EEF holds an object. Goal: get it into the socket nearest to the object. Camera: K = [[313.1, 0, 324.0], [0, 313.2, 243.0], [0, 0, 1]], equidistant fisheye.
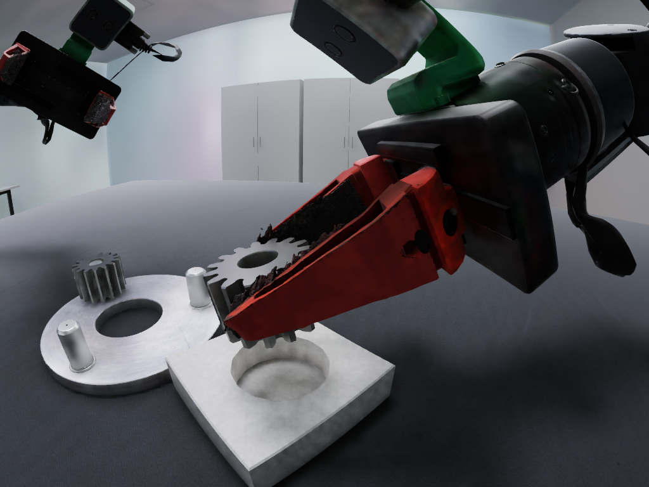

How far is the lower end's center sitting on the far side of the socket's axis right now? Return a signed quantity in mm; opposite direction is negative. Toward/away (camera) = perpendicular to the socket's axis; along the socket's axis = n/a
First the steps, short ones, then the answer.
Lower end at [274, 316], socket at [280, 364]
Gap along the axis ≈ 27.9 mm
Pushed straight in, it lands at [278, 367]
Its miss has a component of 3.5 px towards the camera
Scale that way ≈ 1.45 px/mm
Offset = 3.5 / 1.45 = 2.4 mm
Final answer: -2.4
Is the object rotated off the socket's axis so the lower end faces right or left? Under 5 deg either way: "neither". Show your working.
Lower end at [274, 316]
20 mm back along its center line: [261, 271]
If it were straight, that would be at [271, 270]
The difference has a component of 10.7 px left
At about 2.67 px/mm, that's 10.7 / 2.67 = 4.0 mm
Its tail end leans asin(4.0 / 20) = 12° that way, so its lower end points right
Final answer: right
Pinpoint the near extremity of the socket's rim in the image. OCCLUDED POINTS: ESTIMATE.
[283, 400]
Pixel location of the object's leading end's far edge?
[273, 291]
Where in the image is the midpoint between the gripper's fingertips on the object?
[252, 295]
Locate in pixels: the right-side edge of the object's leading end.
[326, 303]
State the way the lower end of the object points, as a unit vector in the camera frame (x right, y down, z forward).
[0.18, 0.92, 0.34]
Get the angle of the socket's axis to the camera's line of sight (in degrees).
49
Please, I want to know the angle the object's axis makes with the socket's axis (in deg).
12
